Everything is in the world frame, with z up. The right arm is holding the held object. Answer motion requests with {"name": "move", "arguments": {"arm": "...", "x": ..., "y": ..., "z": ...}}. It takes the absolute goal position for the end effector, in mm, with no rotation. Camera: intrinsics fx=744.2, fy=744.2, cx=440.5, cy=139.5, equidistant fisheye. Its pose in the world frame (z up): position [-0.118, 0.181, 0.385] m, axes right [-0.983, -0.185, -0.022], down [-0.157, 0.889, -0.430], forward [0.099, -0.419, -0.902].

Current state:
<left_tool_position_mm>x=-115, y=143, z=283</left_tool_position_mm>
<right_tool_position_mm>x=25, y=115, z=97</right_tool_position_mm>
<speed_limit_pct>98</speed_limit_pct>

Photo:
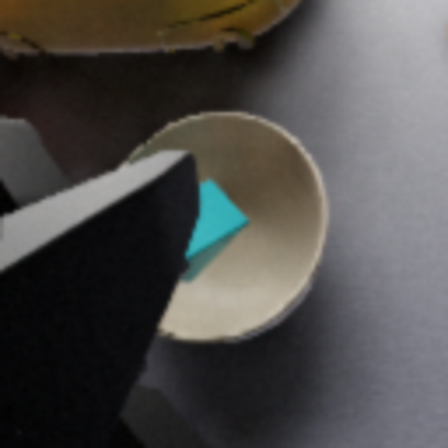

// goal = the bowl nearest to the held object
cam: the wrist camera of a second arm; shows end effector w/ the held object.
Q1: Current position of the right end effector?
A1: x=25, y=115, z=97
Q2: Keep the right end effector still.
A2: {"name": "move", "arguments": {"arm": "right", "x": 25, "y": 115, "z": 97}}
